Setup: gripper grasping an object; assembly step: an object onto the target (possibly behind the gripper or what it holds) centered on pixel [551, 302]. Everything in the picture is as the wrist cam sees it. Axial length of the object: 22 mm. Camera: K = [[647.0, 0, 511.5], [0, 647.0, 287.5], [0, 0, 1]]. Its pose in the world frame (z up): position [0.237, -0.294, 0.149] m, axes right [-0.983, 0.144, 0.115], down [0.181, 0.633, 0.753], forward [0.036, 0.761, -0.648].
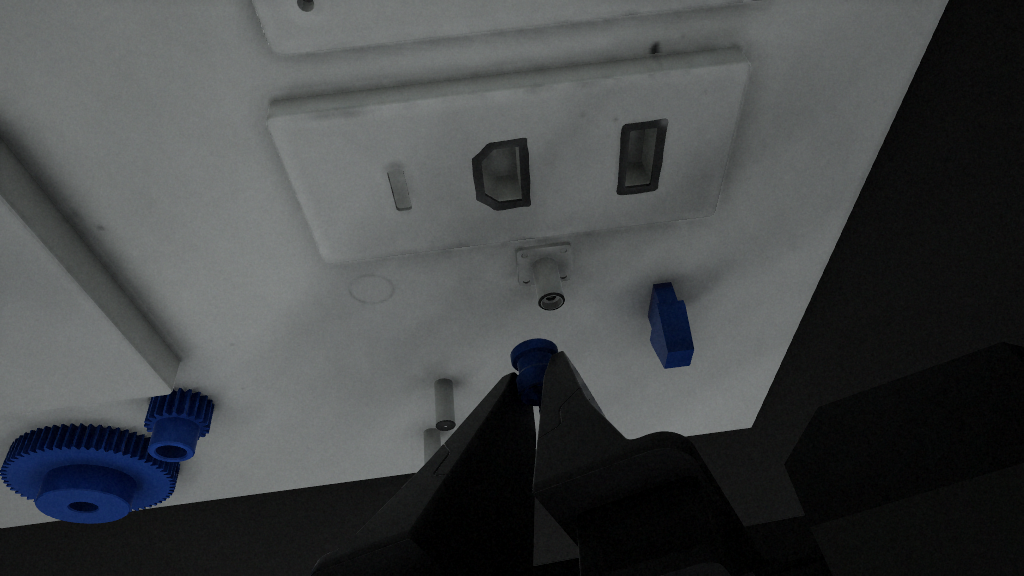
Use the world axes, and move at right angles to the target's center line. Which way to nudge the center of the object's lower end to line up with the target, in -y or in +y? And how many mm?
3.5 mm -y

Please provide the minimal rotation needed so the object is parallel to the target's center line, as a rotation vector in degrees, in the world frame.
[1, 1, 0]

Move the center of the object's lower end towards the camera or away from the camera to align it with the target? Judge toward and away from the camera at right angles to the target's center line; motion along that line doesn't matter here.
towards

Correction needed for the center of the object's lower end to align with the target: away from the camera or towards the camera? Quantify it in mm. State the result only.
3.5 mm towards

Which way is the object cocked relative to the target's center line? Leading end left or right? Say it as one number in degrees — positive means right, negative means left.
-1

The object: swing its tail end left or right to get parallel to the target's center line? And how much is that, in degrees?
1° left

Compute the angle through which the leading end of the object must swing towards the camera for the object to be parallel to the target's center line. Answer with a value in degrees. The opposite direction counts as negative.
-1

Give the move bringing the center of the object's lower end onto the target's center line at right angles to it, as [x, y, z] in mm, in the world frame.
[-8.1, -3.5, 0.0]

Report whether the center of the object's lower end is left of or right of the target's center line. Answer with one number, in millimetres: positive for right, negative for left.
-8.1

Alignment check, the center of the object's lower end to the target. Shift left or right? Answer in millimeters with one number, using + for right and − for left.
8.1

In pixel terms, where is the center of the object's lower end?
(533, 351)

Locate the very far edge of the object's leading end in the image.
(536, 364)

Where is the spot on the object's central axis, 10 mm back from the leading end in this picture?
(539, 379)

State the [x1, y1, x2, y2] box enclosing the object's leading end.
[510, 337, 557, 365]

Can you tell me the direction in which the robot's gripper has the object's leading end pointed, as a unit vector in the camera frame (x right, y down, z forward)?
[-0.14, -0.76, 0.64]

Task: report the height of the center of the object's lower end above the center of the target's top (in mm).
14.5

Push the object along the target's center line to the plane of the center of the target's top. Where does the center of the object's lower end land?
(527, 314)

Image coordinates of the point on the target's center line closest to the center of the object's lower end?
(559, 340)

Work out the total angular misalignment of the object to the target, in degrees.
2
